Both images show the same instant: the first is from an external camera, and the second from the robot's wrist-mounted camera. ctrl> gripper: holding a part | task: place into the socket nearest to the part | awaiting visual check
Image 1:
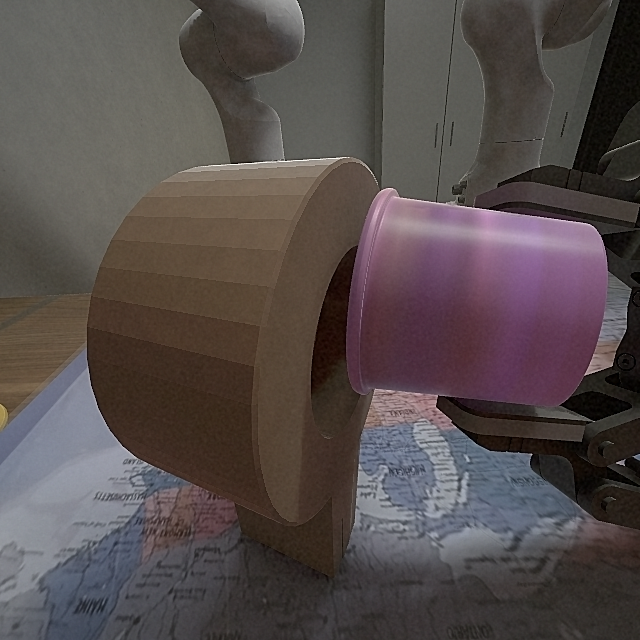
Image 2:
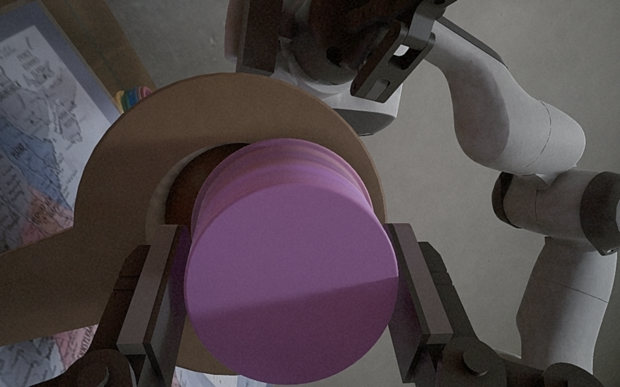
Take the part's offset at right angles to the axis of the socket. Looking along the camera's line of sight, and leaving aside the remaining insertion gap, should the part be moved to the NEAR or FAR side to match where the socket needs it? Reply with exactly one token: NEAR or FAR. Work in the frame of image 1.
FAR
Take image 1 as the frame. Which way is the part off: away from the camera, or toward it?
toward
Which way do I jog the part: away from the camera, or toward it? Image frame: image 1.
away
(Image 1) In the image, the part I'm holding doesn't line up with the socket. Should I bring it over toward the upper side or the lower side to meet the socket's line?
lower
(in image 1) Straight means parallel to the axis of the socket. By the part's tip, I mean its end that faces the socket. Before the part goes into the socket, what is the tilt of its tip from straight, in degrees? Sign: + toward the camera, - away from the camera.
+3°
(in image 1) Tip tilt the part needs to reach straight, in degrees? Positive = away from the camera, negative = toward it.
+3°
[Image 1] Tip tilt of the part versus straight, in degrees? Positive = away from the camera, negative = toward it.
-3°
